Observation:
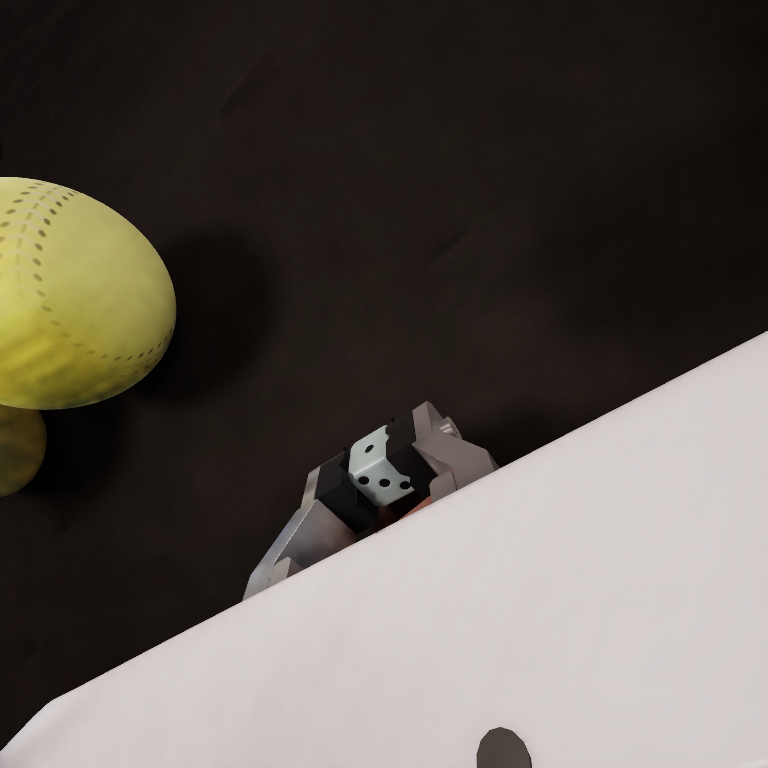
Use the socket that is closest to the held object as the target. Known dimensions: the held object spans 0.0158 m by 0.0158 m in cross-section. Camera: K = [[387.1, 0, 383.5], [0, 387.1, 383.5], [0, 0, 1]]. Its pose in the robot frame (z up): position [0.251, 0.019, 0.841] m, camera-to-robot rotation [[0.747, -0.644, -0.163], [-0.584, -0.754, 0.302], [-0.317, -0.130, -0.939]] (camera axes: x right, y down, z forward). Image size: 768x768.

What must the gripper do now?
Swing the held object's back end 17° to the far side, pivoting on its leading end. Twist it 9° counterclockwise, as seen from its back end. Move the held object 2.6 mm left. Then push it straight in.
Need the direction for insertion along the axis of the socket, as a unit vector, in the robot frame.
[0.00, -0.91, -0.40]
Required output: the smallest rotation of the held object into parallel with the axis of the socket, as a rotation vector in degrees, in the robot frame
[-17, -2, 5]
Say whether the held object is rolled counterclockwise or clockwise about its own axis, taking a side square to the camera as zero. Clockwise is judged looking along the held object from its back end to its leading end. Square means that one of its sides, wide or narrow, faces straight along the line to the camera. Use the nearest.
Clockwise
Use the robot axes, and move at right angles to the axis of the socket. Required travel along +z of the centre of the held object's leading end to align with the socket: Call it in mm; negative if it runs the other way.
0.7
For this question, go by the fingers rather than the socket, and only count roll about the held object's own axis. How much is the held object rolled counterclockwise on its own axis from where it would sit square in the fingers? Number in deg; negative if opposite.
-1
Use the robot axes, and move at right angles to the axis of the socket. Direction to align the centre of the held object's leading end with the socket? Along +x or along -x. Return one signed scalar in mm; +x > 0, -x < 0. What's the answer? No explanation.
-2.4
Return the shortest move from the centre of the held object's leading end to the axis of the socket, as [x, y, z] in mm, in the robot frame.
[-2.4, -0.3, 0.7]
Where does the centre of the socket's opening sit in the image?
(405, 500)
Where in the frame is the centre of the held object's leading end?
(399, 481)
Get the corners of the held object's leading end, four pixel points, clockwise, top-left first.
(379, 475), (418, 452), (423, 488), (378, 511)
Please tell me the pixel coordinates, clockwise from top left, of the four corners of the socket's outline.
(387, 503), (425, 473), (428, 497), (384, 531)
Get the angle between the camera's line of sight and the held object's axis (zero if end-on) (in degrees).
55
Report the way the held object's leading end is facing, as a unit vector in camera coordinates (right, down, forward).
[0.58, 0.71, 0.39]
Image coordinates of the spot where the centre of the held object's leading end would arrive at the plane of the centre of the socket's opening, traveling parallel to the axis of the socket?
(411, 494)
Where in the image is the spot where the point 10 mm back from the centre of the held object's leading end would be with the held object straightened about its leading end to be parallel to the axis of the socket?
(378, 457)
